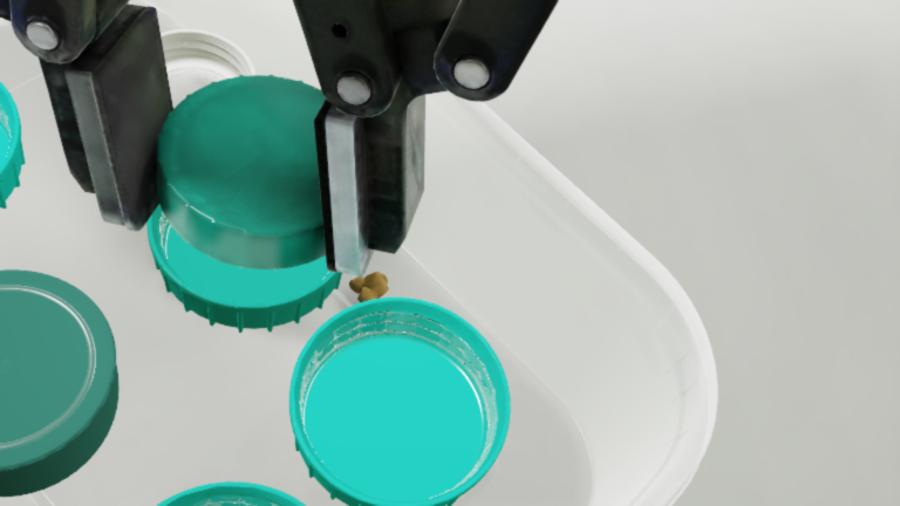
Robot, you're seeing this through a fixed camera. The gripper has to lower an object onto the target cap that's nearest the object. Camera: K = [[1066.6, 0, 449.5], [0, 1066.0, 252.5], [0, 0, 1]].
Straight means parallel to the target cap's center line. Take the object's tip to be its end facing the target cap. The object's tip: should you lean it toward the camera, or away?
away
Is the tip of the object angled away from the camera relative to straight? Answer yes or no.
no
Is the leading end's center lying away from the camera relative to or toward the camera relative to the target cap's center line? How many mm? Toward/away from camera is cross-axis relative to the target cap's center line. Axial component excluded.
Away, 6.0 mm
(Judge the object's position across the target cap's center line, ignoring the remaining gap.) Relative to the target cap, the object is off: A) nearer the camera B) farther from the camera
B
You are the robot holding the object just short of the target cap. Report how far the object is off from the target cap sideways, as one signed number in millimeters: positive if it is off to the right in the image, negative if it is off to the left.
+1.8 mm
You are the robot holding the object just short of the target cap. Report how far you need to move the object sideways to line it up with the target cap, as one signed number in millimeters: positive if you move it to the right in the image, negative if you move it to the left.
-1.8 mm
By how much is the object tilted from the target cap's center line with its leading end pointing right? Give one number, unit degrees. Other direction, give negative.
-1
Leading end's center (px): (264, 184)
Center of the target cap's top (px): (254, 218)
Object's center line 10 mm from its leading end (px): (267, 150)
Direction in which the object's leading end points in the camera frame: [-0.19, 0.59, 0.79]
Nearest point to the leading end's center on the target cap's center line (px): (254, 209)
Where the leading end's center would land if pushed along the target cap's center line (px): (264, 194)
